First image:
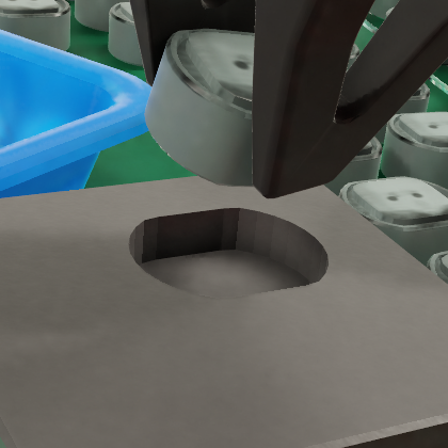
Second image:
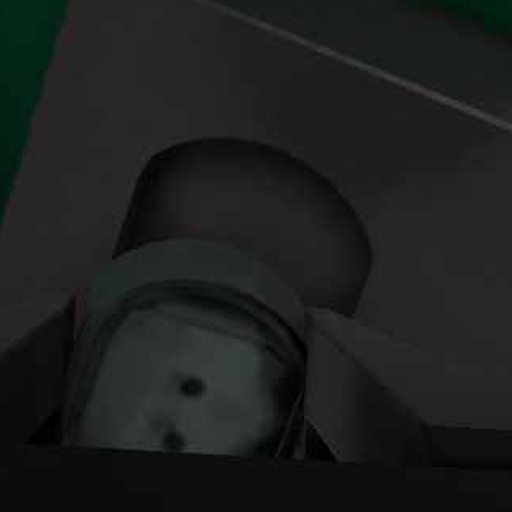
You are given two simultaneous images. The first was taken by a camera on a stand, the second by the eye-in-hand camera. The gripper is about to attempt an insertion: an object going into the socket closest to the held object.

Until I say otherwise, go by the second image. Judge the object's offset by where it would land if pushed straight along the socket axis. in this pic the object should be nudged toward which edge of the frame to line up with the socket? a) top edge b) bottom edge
a
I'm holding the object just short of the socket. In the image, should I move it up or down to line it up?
up
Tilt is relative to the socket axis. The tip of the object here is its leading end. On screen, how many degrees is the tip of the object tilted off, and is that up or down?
4°, down
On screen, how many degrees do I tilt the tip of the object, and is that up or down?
4°, up
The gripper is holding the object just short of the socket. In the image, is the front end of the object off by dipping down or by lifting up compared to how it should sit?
down
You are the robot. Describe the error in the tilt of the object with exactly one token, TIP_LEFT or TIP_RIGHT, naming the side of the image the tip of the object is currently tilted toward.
TIP_LEFT
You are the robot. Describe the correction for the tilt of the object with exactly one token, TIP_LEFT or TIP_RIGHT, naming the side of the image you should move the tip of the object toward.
TIP_RIGHT
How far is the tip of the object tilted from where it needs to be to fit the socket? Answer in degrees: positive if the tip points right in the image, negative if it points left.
-15°
